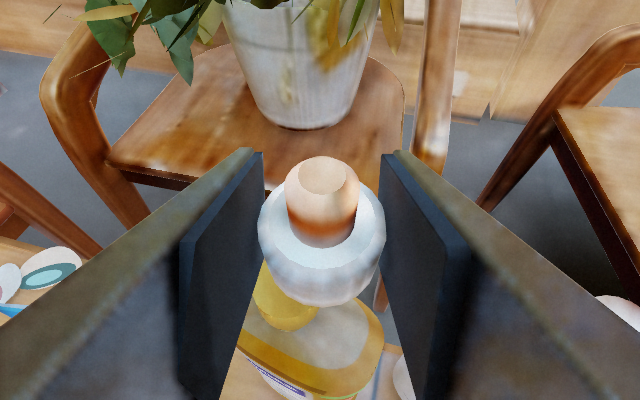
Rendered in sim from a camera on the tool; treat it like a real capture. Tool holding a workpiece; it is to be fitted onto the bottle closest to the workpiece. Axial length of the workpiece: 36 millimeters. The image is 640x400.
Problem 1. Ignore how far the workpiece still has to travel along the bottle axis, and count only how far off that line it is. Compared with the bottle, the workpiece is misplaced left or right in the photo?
Right
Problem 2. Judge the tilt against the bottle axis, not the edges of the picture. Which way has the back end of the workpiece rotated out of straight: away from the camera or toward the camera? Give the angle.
Toward the camera, 3°
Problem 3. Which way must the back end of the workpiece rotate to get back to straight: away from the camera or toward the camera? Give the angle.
Away from the camera, 3°
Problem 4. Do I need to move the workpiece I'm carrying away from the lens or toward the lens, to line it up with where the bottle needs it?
I need to move it away from the lens.
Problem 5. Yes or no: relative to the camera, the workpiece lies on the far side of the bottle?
No
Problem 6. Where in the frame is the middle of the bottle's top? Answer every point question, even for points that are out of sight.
[286, 283]
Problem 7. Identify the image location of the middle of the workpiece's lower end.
[322, 251]
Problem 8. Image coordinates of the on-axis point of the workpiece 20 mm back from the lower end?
[322, 216]
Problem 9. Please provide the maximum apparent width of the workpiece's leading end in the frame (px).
110 px
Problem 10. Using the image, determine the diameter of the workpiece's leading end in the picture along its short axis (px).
101 px
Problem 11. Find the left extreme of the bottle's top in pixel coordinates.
[251, 288]
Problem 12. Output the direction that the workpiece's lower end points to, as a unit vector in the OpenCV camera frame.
[0.01, 0.54, 0.84]
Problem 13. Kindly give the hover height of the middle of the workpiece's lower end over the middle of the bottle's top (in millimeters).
31.7 mm
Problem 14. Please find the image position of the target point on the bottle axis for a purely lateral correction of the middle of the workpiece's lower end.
[275, 241]
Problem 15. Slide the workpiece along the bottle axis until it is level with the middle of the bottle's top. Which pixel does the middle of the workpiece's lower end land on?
[322, 292]
